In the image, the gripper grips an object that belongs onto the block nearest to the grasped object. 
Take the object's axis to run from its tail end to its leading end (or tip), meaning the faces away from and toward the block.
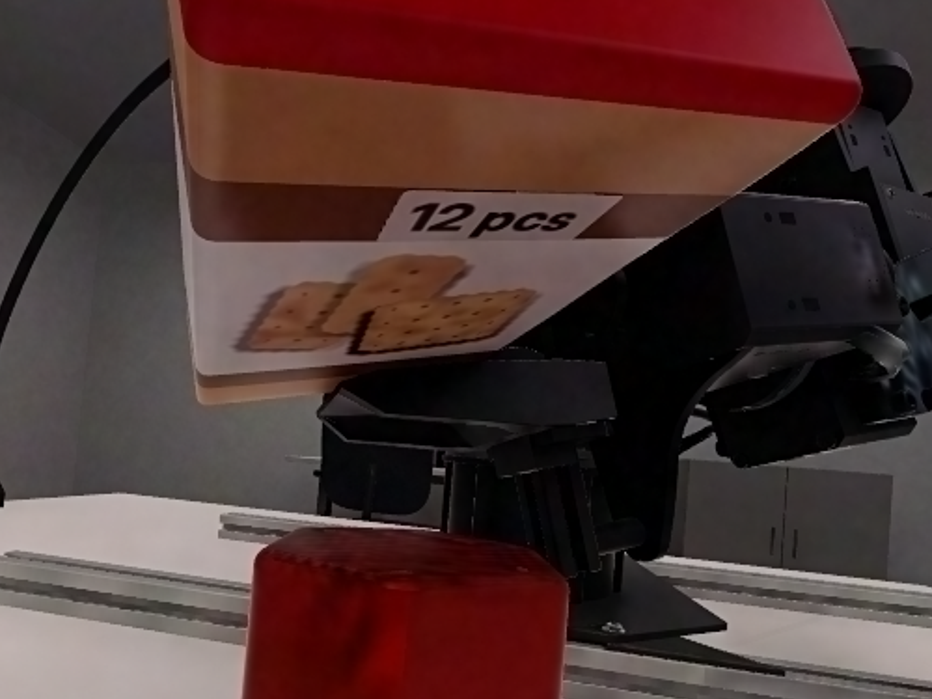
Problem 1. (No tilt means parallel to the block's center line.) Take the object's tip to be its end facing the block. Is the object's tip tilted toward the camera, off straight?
Yes.
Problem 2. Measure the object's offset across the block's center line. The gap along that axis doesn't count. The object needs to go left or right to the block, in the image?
Right
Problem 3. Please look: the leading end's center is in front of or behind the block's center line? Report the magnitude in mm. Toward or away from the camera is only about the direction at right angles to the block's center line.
10.1 mm in front
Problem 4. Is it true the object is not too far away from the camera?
Yes
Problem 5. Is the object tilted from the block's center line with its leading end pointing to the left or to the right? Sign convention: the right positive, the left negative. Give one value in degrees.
15
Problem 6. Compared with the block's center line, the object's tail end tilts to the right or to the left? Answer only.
Left
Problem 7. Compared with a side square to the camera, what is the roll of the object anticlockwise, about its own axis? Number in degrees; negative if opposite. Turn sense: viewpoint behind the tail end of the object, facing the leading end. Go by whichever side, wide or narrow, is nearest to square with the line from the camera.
24
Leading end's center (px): [408, 317]
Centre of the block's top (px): [410, 547]
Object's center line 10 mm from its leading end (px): [394, 242]
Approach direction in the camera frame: [-0.09, 1.00, -0.03]
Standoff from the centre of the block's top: 30.0 mm
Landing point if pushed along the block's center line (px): [387, 559]
